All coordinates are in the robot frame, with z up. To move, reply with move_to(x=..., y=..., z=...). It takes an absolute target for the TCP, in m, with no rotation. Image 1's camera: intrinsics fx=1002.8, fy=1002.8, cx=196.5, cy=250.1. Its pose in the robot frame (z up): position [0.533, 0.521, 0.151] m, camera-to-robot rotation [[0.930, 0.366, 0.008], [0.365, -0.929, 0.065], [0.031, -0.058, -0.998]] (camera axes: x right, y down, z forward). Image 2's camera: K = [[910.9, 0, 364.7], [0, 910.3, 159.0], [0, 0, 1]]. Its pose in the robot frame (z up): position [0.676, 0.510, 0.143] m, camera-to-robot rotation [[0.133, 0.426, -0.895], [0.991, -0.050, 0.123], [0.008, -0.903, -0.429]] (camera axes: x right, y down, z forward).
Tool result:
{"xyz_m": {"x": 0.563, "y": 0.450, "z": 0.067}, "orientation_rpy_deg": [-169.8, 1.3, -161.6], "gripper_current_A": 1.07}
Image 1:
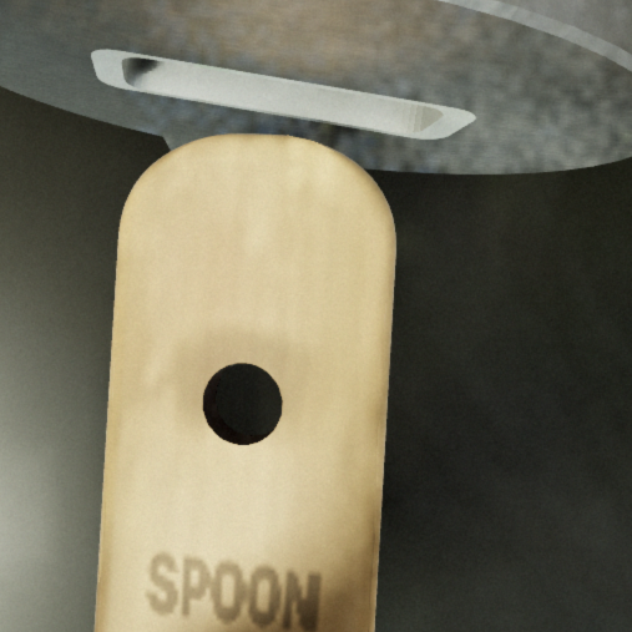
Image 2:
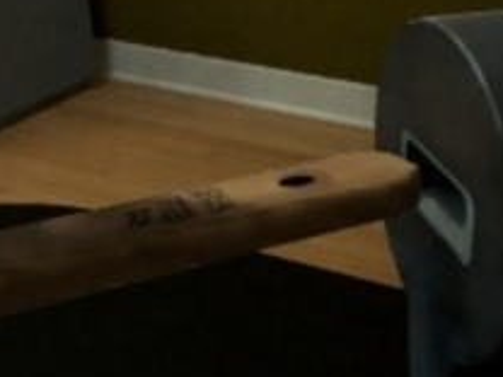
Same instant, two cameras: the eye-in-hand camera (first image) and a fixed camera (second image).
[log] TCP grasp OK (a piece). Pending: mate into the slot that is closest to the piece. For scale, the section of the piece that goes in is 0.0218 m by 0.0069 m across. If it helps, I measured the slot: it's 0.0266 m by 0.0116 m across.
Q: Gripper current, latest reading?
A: 1.07 A
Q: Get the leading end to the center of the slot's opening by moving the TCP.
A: move_to(x=0.563, y=0.454, z=0.063)
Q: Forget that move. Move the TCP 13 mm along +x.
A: move_to(x=0.576, y=0.450, z=0.067)
